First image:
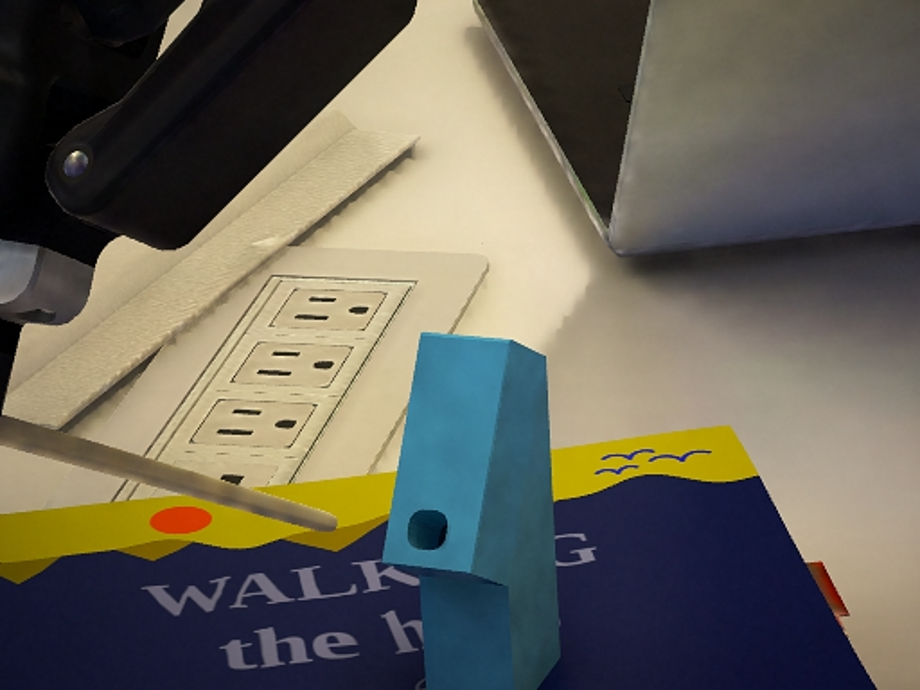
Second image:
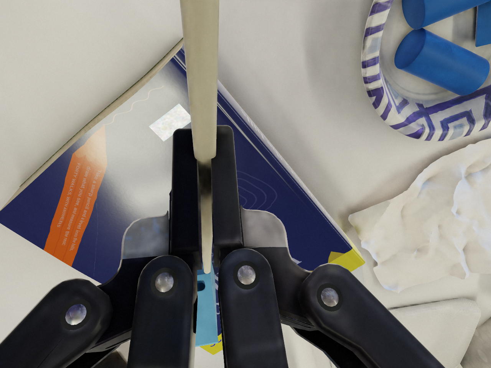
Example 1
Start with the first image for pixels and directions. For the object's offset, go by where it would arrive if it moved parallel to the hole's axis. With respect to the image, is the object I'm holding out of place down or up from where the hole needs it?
down
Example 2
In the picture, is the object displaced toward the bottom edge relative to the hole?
Yes
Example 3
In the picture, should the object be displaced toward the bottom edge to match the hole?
No
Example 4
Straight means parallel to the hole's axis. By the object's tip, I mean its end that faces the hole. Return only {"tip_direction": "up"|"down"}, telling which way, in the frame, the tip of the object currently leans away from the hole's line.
{"tip_direction": "up"}
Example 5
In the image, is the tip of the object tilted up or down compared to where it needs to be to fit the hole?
up
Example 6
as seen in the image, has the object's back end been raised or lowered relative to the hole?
it's been lowered.
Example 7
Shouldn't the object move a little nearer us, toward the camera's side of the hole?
Yes
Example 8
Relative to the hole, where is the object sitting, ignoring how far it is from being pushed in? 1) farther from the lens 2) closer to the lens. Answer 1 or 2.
1
